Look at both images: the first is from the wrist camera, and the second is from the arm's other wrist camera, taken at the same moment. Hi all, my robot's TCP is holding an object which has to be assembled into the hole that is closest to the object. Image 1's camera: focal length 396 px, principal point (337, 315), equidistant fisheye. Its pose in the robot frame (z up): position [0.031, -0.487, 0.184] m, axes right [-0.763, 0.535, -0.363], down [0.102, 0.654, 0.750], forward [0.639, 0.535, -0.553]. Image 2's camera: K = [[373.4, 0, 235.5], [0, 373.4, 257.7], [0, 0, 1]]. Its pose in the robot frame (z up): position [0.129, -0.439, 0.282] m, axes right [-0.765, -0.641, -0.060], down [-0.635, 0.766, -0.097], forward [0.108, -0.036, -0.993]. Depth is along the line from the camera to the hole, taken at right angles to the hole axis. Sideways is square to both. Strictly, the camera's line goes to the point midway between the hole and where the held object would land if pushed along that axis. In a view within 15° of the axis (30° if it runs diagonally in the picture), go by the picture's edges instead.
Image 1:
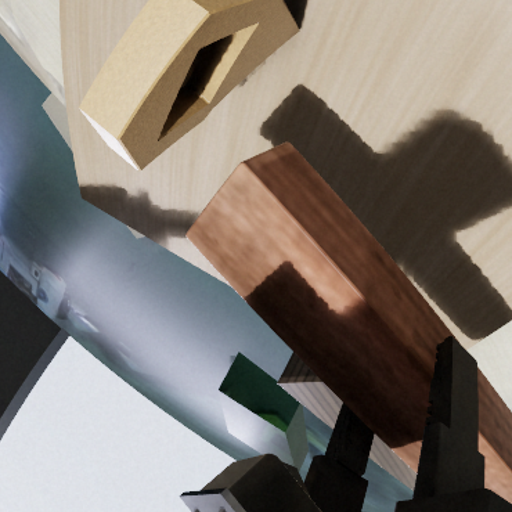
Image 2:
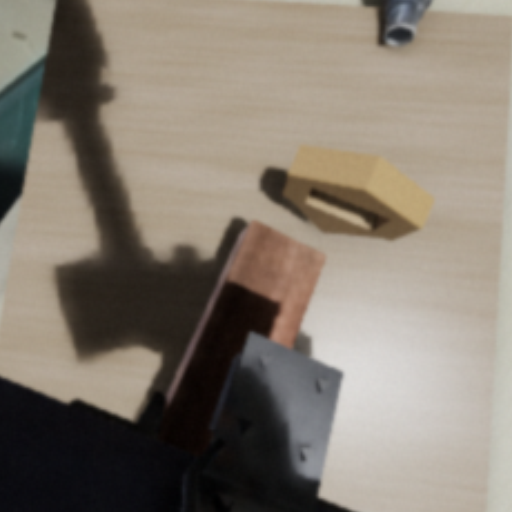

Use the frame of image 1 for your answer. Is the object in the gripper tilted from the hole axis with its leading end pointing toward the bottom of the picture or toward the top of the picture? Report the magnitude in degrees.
7 degrees up
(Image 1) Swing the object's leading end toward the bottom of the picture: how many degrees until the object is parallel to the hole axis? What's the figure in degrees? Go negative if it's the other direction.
7
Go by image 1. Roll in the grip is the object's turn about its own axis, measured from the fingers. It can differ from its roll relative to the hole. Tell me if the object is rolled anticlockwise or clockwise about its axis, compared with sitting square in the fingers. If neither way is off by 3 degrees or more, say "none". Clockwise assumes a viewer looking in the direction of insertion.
none
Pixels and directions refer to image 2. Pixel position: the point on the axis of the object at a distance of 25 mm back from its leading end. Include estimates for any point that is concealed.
(262, 288)
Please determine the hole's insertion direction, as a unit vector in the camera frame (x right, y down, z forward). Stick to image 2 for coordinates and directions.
[0.41, -0.91, 0.06]
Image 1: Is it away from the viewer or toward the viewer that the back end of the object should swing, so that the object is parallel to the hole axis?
Away
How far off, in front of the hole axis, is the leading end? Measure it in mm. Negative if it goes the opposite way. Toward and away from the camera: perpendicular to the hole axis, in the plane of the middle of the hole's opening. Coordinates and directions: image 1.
-12.3
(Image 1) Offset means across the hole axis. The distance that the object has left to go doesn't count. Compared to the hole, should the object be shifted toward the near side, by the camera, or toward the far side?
Toward the near side, 12.3 mm.
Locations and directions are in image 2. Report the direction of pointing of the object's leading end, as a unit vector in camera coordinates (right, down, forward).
[0.40, -0.89, 0.24]
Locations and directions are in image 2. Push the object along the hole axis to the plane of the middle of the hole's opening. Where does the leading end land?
(304, 190)
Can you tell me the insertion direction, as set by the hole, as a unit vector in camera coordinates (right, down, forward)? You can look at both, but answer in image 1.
[-0.72, -0.60, -0.34]
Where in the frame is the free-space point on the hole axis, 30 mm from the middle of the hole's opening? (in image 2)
(321, 262)
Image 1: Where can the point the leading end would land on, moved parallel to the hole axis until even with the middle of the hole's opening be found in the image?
(171, 134)
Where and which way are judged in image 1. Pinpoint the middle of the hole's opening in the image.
(205, 80)
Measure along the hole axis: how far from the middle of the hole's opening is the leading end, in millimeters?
30.1 mm
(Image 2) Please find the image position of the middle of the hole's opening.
(344, 210)
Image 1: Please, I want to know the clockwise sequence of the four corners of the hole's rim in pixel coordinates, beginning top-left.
(199, 49), (259, 22), (209, 103), (156, 142)
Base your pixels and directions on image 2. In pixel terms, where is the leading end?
(281, 243)
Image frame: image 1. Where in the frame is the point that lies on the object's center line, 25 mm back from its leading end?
(281, 238)
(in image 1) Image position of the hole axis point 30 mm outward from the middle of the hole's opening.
(274, 138)
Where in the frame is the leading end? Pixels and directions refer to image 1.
(234, 186)
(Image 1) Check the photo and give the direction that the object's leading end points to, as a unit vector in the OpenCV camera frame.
[-0.66, -0.72, -0.22]
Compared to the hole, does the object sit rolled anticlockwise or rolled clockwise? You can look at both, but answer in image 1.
Clockwise
